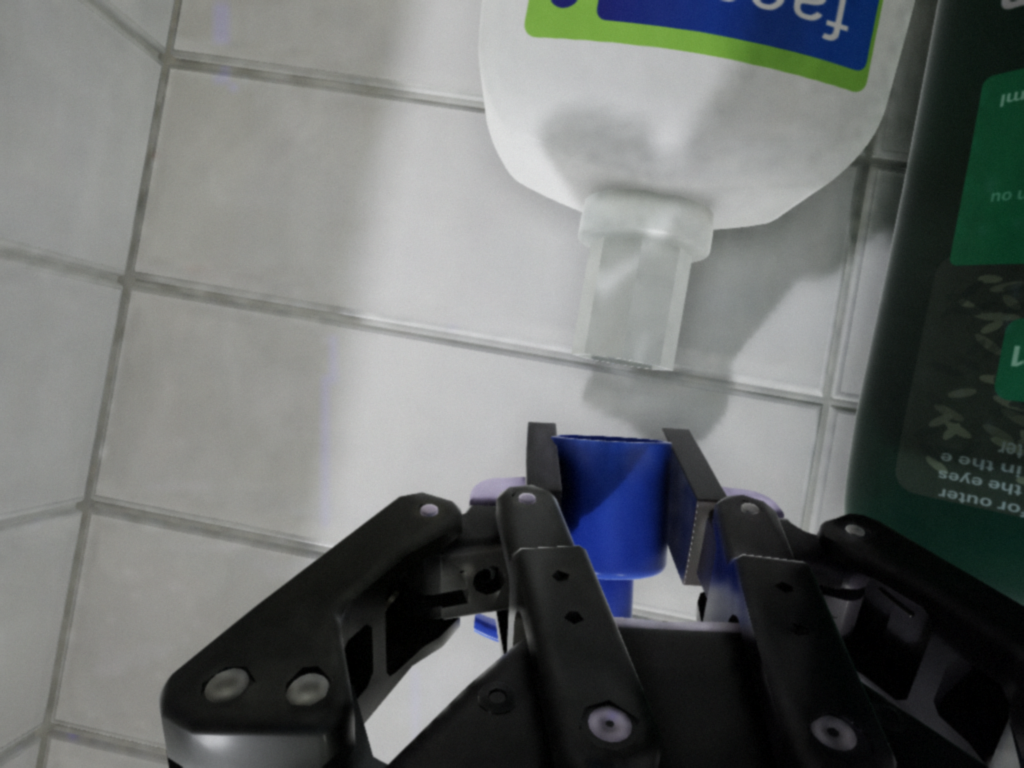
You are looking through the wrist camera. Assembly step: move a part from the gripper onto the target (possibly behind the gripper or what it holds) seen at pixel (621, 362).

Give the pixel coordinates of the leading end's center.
[610, 438]
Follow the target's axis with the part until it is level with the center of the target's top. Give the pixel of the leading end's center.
[623, 362]
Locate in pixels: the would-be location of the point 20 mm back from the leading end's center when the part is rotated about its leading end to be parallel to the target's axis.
[596, 518]
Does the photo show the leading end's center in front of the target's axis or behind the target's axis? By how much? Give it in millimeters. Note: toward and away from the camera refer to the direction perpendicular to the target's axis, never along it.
Hard to tell from this view: probably between 11.0 mm in front and 5.0 mm behind. A closer look or another angle would help.
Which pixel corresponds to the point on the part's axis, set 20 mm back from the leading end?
[606, 520]
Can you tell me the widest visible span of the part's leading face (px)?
123
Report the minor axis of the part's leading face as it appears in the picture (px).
5
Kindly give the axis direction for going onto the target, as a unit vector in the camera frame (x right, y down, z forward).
[0.17, -0.98, 0.01]
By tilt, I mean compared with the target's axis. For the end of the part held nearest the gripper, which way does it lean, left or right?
right
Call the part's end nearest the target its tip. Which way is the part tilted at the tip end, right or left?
Left
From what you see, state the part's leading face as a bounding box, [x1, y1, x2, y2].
[549, 434, 672, 442]
